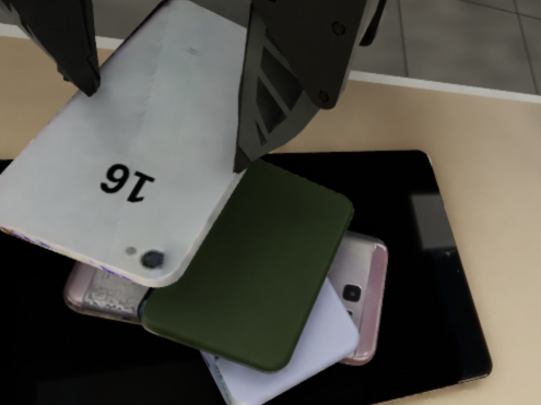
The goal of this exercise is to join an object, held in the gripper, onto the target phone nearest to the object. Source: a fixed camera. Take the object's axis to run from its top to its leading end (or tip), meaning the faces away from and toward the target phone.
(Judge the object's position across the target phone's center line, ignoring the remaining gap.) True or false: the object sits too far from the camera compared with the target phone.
True
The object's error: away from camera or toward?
Away from the camera.
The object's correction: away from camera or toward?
Toward the camera.
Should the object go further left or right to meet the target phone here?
right
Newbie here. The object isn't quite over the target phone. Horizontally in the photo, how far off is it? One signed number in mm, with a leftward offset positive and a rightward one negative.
+28.4 mm
